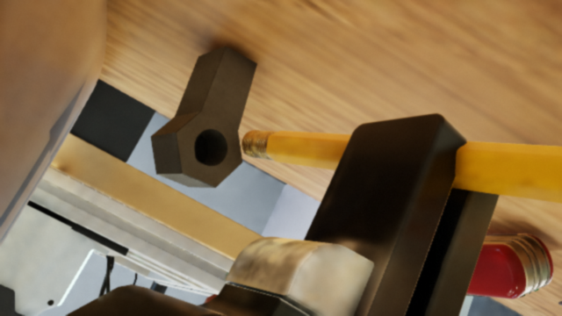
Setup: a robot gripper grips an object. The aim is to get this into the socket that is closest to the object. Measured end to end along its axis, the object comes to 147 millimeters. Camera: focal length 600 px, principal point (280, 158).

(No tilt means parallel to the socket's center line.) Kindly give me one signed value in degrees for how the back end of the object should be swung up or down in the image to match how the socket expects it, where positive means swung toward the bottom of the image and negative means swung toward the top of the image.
-5°
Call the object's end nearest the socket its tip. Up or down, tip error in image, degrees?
Up 5°
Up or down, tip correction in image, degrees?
Down 5°
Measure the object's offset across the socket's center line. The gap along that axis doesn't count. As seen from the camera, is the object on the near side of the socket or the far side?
far
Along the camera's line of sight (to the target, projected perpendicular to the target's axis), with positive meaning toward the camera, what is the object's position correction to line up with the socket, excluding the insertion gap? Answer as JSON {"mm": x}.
{"mm": 5.0}
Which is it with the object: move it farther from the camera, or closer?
Move it closer to the camera, 5.0 mm.
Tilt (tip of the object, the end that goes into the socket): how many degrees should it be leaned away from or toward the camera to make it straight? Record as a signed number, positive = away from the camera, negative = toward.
-4°
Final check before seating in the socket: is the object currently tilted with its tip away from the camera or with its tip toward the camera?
It is tilted with its tip 4° away from the camera.
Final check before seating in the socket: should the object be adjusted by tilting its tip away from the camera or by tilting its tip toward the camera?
It should be adjusted by tilting its tip 4° toward the camera.
